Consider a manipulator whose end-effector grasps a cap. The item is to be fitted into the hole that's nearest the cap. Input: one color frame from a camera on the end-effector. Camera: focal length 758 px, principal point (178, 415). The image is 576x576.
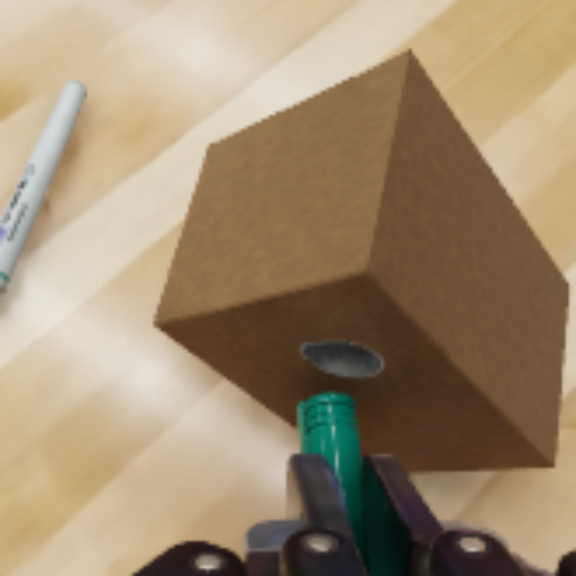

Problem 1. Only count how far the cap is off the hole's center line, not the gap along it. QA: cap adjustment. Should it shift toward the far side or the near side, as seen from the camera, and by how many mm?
Near side, 14.3 mm
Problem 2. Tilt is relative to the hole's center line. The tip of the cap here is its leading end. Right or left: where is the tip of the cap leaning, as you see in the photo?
left
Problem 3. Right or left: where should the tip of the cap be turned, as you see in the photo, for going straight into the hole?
right
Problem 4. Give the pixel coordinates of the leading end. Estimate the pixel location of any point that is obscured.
(325, 403)
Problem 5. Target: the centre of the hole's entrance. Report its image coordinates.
(341, 358)
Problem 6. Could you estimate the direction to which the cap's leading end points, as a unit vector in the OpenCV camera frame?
[-0.02, -0.91, 0.42]
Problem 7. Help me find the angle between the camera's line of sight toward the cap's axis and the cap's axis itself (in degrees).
65 deg
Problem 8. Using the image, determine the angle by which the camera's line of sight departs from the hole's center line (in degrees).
62 deg
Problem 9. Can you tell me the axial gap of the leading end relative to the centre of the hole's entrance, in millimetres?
4.6 mm
